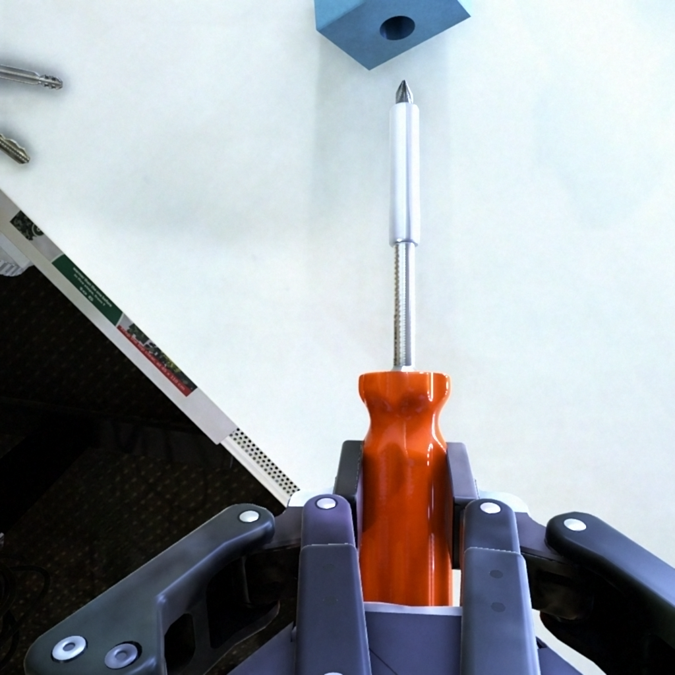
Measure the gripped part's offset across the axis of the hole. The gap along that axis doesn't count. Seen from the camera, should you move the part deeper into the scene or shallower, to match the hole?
Shallower
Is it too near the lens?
No
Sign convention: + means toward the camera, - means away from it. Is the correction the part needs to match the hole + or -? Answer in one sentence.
The correction is +.
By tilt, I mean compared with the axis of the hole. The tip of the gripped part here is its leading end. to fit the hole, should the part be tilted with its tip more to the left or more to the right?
left
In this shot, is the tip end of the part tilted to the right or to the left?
It's tilted to the right.
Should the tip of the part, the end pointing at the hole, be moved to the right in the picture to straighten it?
No
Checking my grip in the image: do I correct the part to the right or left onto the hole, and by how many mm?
Left, 0.7 mm
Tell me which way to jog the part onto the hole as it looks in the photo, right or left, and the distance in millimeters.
Left, 0.7 millimeters
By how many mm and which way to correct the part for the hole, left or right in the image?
0.7 mm left
